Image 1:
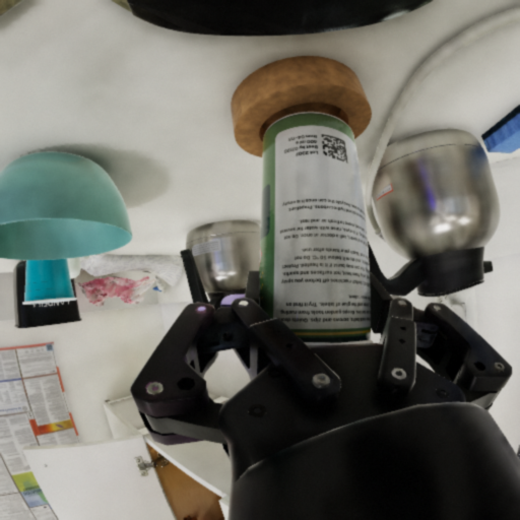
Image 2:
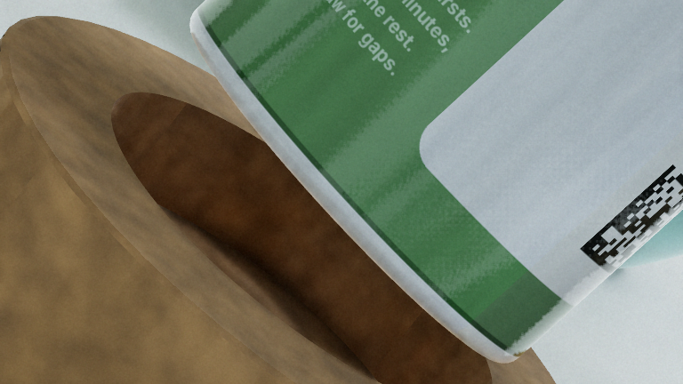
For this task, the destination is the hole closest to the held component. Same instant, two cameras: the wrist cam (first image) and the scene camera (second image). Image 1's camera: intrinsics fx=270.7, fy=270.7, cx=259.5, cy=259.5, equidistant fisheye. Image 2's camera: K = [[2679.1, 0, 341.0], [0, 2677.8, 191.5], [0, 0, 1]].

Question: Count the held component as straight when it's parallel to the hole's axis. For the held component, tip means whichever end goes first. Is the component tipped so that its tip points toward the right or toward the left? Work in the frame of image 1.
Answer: Its tip points toward the right.
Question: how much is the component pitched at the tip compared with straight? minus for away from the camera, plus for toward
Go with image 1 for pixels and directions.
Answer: -10°
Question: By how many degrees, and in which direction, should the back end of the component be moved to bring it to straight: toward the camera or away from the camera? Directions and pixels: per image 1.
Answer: 10°, away from the camera
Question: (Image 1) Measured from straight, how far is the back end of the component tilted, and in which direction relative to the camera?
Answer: 10°, toward the camera
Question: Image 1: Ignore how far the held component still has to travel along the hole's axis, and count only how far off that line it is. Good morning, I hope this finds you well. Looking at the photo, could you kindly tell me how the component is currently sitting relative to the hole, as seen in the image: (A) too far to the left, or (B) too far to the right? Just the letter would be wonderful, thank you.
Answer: B
